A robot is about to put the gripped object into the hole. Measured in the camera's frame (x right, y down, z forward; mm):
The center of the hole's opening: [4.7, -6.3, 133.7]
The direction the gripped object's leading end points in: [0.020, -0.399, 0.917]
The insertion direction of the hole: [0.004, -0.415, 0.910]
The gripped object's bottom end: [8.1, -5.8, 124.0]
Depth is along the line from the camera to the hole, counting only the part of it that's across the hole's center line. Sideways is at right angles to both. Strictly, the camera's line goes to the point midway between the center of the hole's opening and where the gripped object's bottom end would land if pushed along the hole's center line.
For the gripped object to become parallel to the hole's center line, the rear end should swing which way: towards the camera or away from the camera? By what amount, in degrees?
1.1° away

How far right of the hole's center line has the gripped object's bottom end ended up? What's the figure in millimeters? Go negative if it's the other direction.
3.8

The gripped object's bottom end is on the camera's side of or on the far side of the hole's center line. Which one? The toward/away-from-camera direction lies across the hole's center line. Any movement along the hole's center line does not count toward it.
Camera's side

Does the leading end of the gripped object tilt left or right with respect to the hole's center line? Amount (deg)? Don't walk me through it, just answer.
0.8° right
